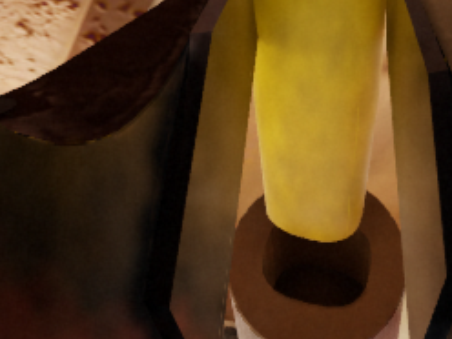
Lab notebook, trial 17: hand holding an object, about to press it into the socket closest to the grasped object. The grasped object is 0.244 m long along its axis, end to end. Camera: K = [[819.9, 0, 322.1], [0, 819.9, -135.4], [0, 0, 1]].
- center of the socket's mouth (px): (317, 258)
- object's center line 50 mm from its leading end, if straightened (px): (312, 92)
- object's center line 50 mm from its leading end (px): (316, 93)
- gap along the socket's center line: 9.9 mm
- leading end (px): (315, 212)
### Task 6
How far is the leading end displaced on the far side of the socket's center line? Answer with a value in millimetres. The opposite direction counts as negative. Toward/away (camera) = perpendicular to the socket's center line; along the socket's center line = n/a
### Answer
6.3
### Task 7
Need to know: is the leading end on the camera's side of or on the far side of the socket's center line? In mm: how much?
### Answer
far side, 6.3 mm
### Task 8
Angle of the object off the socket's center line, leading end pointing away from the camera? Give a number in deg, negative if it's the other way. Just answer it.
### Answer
0
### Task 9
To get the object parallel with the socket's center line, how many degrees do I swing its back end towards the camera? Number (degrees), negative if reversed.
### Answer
0
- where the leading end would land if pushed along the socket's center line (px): (315, 232)
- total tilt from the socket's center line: 1°
